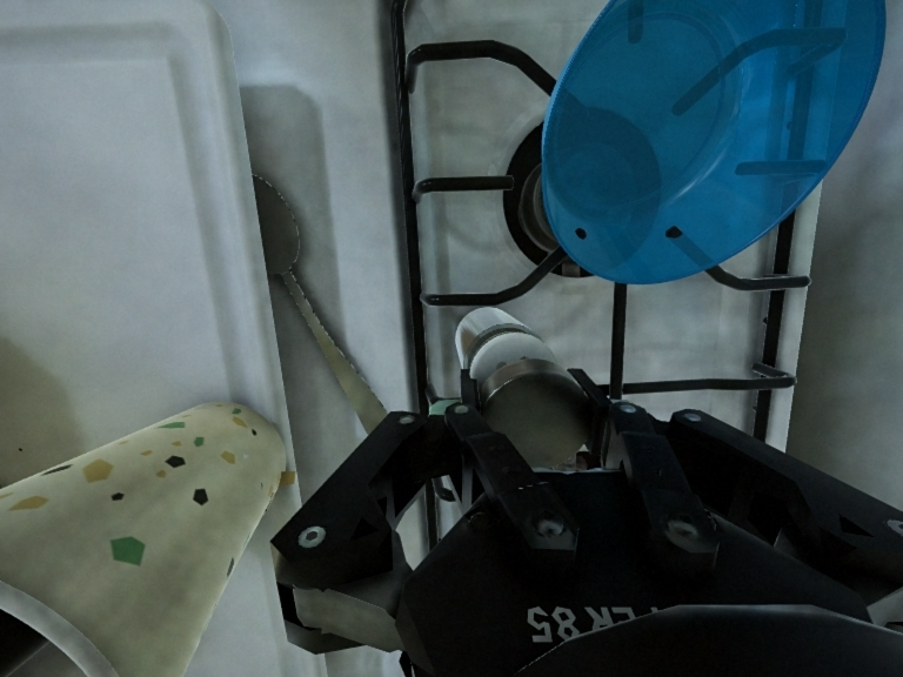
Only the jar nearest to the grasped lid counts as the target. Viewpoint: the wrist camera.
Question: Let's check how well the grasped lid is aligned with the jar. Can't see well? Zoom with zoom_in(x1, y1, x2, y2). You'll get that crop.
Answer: zoom_in(460, 290, 670, 500)
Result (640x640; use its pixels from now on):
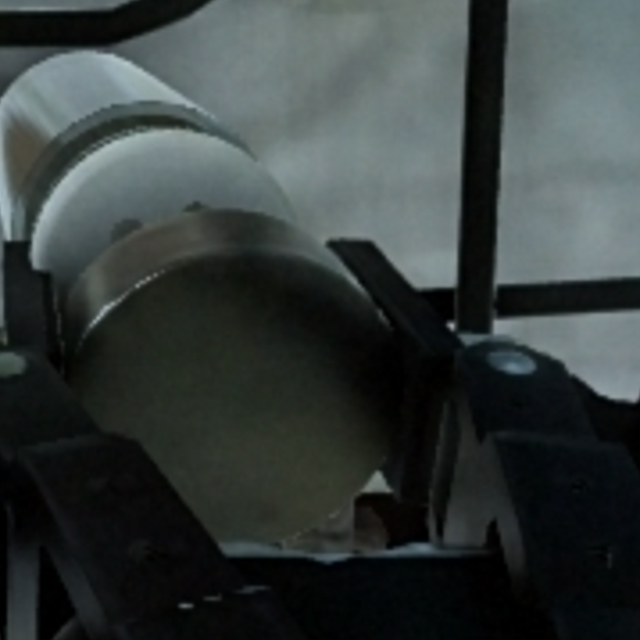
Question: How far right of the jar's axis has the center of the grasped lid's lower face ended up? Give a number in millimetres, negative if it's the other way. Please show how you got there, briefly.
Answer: Leading end at (208, 355), jar at (171, 273)
Gap along the axis ≈ 6.5 mm
Pushed straight on, it lands at (197, 337)
Its miss has a component of 28.1 px right
Scale that way ≈ 6.98 px/mm
Offset = 28.1 / 6.98 = 4.0 mm
=> 4.0
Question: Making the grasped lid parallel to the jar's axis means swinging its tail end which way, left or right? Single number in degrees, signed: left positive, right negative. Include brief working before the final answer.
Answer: Leading end at (208, 355)
10 mm back along its center line: (225, 393)
If it were straight, that would be at (227, 385)
The difference has a component of 1.9 px left
At about 7.72 px/mm, that's 1.9 / 7.72 = 0.2 mm
Its tail end leans asin(0.2 / 10) = 1° that way, so its leading end points right
=> -1
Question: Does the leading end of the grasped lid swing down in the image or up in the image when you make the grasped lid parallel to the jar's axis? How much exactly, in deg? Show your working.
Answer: Leading end at (208, 355)
10 mm back along its center line: (225, 393)
If it were straight, that would be at (227, 385)
The difference has a component of 9.2 px down in the image
At about 7.35 px/mm, that's 9.2 / 7.35 = 1.3 mm
Its tail end leans asin(1.3 / 10) = 7° that way, so its leading end points up in the image
=> 7° down
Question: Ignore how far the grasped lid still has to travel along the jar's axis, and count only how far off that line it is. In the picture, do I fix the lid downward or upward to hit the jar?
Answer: Fix it upward in the picture.
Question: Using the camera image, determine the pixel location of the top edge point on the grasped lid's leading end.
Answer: (220, 206)
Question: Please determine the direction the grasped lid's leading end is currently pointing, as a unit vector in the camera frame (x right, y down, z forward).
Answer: [-0.01, -0.32, 0.95]
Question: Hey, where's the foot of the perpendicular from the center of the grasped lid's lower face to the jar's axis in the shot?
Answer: (182, 288)
